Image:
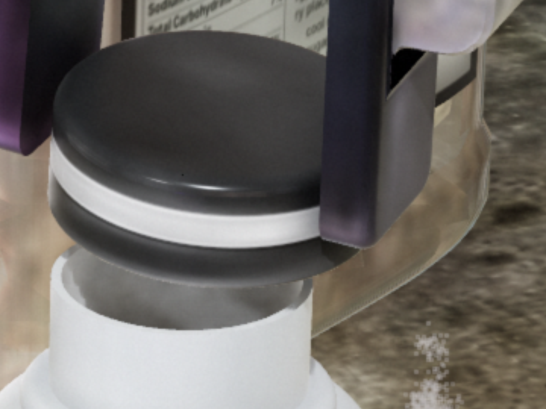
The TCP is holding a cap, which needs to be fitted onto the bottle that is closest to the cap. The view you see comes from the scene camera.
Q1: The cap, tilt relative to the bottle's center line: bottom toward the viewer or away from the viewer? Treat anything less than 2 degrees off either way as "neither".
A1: Away
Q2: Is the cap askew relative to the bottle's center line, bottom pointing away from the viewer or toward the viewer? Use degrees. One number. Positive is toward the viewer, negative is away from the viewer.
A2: -5
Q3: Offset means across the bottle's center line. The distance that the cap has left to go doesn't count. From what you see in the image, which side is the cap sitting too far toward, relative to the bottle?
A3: The right
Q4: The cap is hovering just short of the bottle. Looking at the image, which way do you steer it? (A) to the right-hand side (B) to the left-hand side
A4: B
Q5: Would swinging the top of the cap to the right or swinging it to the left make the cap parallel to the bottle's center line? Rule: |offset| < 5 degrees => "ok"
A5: ok
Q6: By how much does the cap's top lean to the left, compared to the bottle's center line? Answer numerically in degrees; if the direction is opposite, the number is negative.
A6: -2
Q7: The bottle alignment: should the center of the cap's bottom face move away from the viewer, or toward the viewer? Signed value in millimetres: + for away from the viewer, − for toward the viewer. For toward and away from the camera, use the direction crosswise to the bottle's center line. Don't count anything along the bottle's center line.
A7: -3.0
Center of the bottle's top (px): (182, 278)
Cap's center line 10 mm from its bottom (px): (218, 135)
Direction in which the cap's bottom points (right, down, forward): [-0.09, 0.87, 0.49]
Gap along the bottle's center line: 8.1 mm
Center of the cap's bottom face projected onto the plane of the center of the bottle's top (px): (210, 268)
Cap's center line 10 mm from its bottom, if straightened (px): (215, 132)
